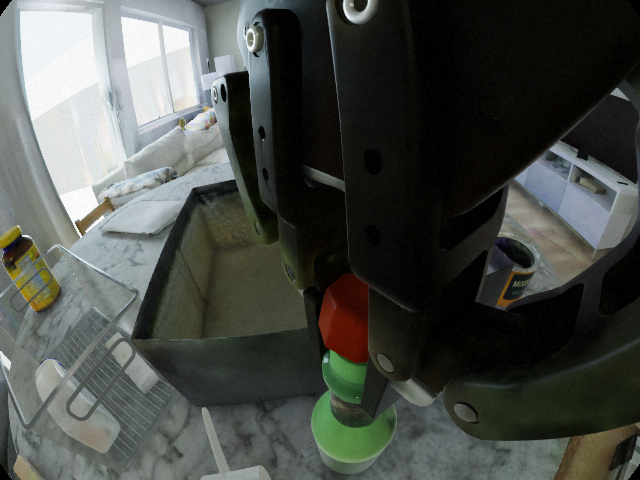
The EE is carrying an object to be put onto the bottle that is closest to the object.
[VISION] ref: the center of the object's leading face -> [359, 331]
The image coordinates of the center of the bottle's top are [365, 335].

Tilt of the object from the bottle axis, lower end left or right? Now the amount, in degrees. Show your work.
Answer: Lower end at [359, 331]
10 mm back along its center line: [367, 305]
If it were straight, that would be at [360, 309]
The difference has a component of 6.6 px right
At about 3.71 px/mm, that's 6.6 / 3.71 = 1.8 mm
Its tail end leans asin(1.8 / 10) = 10° that way, so its lower end points left
So: left, 10°
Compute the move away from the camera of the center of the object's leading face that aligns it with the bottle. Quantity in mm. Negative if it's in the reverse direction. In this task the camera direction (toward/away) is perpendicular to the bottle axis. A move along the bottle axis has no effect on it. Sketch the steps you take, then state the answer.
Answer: Lower end at [359, 331], bottle at [365, 335]
Gap along the axis ≈ 3.7 mm
Pushed straight on, it lands at [358, 338]
Its miss has a component of 3.6 px towards the camera
Scale that way ≈ 2.66 px/mm
Offset = 3.6 / 2.66 = 1.4 mm
So: 1.4
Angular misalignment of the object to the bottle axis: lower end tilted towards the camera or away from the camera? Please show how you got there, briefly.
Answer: Lower end at [359, 331]
10 mm back along its center line: [367, 305]
If it were straight, that would be at [360, 309]
The difference has a component of 5.8 px away from the camera
At about 2.79 px/mm, that's 5.8 / 2.79 = 2.1 mm
Its tail end leans asin(2.1 / 10) = 12° that way, so its lower end points towards the camera
So: towards
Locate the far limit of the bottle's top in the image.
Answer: [367, 308]
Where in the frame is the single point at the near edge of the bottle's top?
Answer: [362, 366]
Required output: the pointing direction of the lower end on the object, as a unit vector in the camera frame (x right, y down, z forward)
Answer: [-0.15, 0.90, 0.41]
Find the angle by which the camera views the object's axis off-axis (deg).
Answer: 49°
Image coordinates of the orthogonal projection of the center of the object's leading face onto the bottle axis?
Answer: [366, 328]
